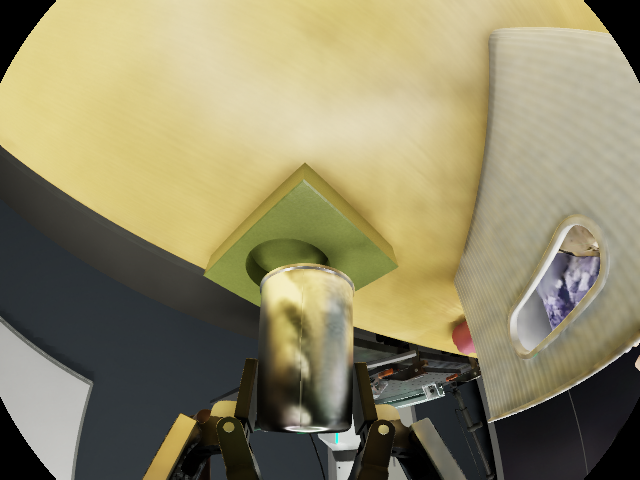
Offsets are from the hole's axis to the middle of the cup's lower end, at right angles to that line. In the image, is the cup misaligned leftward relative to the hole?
No
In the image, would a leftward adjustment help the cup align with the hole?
Yes
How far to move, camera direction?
14.4 mm away from the camera.
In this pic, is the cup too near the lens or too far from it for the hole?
Too near
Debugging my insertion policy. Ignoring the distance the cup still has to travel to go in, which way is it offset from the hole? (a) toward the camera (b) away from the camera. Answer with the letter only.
a
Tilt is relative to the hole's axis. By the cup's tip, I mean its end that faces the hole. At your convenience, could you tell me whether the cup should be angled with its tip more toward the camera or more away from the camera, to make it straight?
Away
